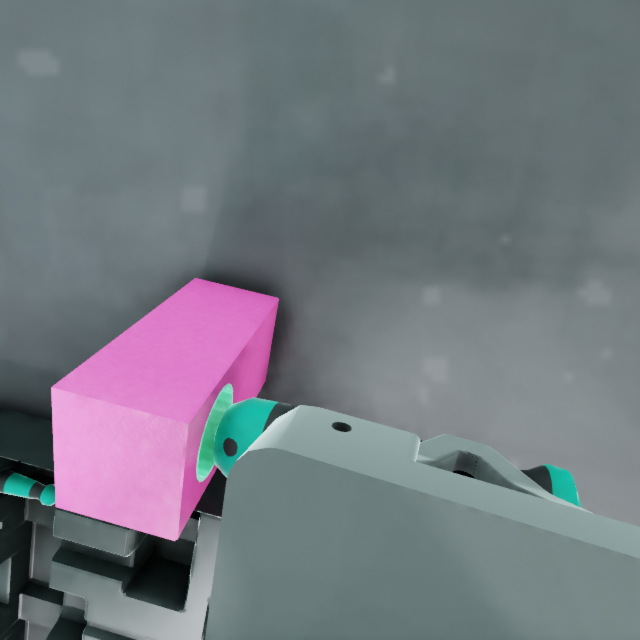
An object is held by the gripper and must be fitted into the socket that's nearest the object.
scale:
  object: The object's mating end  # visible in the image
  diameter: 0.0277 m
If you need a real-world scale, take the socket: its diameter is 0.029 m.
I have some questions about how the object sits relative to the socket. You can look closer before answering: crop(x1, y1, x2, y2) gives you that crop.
crop(160, 370, 320, 530)
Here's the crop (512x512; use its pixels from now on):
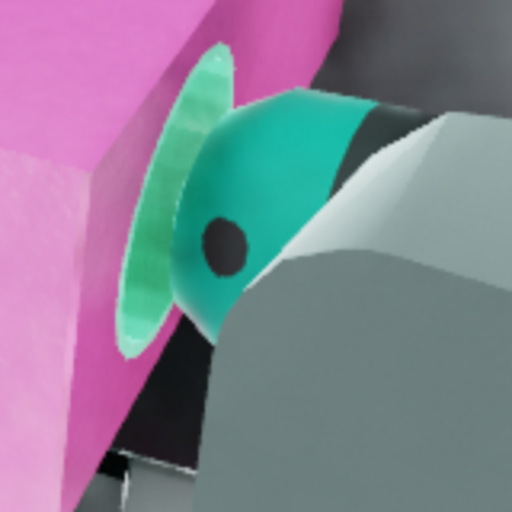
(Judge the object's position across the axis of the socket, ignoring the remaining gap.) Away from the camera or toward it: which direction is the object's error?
Toward the camera.
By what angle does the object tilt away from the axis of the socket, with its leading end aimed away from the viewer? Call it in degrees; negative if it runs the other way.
6
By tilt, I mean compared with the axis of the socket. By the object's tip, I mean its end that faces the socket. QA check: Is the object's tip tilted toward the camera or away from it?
The tip is tilted 6° away from the camera.
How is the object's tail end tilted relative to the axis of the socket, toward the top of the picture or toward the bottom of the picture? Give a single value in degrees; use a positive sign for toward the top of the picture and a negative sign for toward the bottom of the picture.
1
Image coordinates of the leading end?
(193, 202)
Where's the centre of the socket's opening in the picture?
(179, 197)
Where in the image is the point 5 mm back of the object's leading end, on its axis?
(240, 214)
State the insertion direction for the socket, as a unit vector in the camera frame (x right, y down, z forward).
[-0.97, -0.23, 0.08]
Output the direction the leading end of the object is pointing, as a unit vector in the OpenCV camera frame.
[-0.97, -0.19, 0.18]
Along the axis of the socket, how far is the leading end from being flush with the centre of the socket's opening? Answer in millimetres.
2.1 mm
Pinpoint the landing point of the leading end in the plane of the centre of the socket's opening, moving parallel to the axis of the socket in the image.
(173, 197)
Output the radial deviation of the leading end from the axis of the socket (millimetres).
2.5
